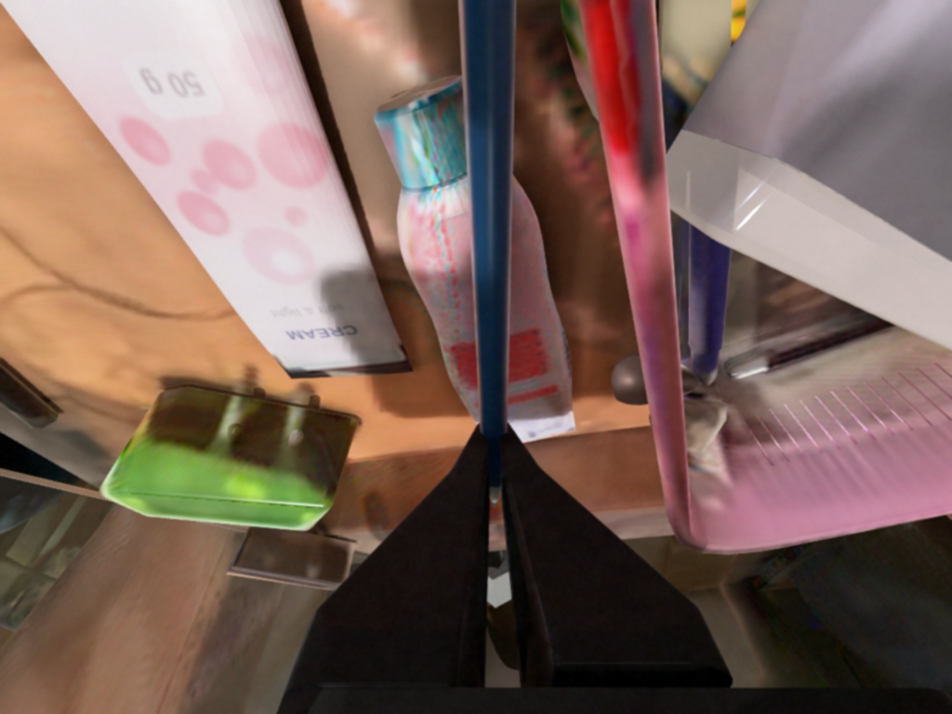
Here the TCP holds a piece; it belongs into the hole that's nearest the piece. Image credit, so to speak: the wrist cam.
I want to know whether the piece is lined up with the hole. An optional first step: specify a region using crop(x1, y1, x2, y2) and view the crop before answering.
crop(420, 460, 560, 600)
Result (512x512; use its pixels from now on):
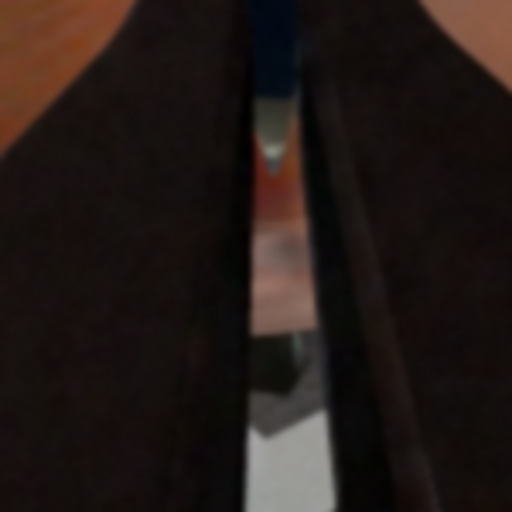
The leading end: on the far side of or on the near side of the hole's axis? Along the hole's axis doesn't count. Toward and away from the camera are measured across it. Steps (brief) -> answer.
Leading end at (273, 172), hole at (272, 357)
Gap along the axis ≈ 54.3 mm
Pushed straight in, it lands at (286, 370)
Its miss has a component of 14.1 px to the near side
Scale that way ≈ 8.46 px/mm
Offset = 14.1 / 8.46 = 1.7 mm
=> near side
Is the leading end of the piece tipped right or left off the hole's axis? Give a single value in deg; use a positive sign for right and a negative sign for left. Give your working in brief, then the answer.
Leading end at (273, 172)
20 mm back along its center line: (272, 57)
If it were straight, that would be at (267, 68)
The difference has a component of 5.4 px right
At about 10.97 px/mm, that's 5.4 / 10.97 = 0.5 mm
Its rear end leans asin(0.5 / 20) = 1° that way, so its leading end points left
=> -1
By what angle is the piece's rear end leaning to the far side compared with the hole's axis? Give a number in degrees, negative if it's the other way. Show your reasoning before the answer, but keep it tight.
If it were straight, the piece would be seen about 26° from end-on
It's seen about 29° from end-on
Its rear end leans 29 - 26 = 3° to the far side, so its leading end points to the near side
=> 3
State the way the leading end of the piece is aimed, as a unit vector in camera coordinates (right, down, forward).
[0.04, 0.79, 0.61]
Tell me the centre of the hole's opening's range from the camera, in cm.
19.2 cm
